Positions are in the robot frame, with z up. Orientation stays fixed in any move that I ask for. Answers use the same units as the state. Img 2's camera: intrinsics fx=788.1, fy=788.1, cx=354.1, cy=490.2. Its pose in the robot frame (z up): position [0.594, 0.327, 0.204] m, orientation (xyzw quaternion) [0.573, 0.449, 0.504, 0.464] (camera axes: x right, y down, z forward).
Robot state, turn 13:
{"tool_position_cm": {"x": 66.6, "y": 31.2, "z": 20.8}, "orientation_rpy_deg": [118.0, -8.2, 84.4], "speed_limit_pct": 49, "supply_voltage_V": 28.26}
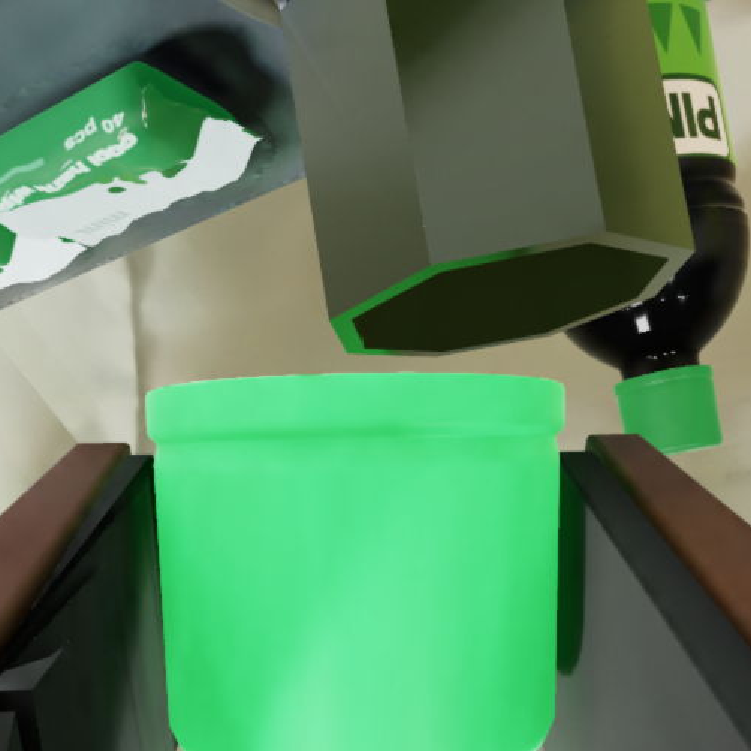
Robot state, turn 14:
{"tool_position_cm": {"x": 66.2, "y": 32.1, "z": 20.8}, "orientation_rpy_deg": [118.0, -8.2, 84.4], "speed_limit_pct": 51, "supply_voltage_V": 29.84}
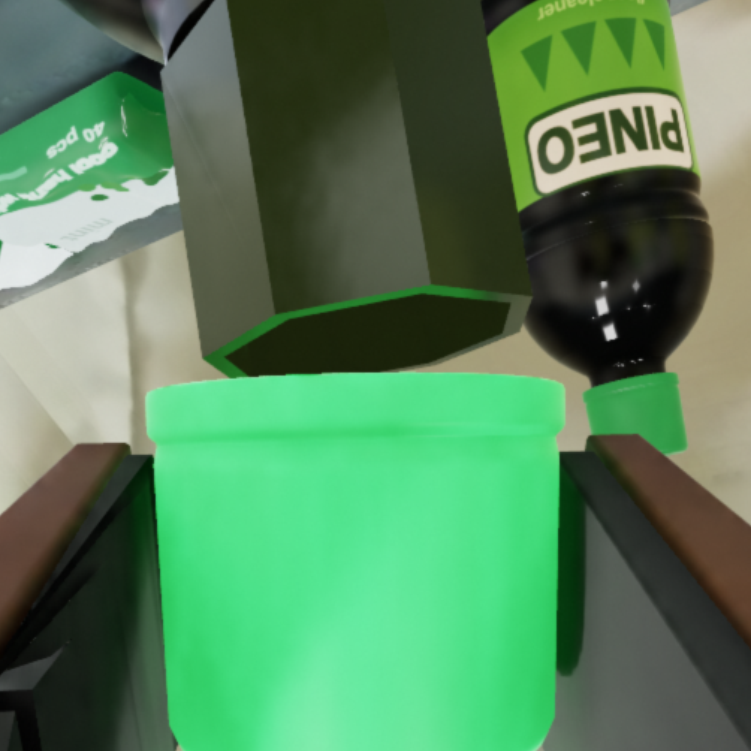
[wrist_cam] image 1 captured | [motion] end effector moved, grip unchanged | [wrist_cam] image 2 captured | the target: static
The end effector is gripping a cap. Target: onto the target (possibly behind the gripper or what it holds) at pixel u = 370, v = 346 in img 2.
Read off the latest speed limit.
51%
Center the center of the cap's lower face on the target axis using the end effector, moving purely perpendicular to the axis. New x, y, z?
{"x": 66.2, "y": 32.3, "z": 20.8}
